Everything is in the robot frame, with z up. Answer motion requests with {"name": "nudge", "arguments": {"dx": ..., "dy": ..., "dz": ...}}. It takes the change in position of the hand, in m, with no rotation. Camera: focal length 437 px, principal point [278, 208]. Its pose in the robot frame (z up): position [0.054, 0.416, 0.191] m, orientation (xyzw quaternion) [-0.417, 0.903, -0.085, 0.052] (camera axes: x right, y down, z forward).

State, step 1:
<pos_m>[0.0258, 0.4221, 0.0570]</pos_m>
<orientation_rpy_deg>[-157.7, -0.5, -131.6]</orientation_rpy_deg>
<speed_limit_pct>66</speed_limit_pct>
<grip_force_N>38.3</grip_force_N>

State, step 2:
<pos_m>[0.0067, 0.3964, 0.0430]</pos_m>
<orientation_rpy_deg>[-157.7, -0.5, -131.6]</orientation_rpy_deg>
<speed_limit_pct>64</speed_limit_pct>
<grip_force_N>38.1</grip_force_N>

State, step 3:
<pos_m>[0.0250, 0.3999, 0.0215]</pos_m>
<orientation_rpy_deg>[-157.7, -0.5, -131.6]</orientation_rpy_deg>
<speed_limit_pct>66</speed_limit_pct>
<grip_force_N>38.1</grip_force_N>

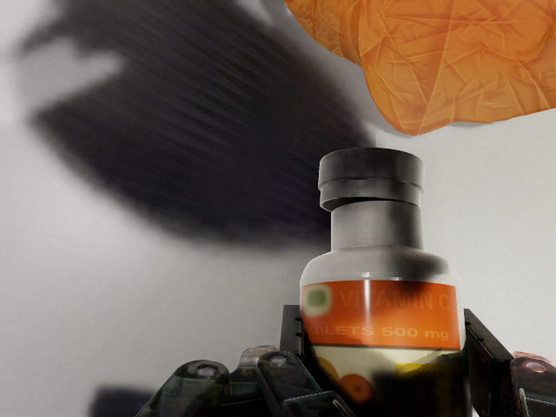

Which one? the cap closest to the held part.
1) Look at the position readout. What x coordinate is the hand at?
0.0250
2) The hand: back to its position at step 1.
{"name": "nudge", "arguments": {"dx": 0.0008, "dy": 0.0222, "dz": 0.0355}}
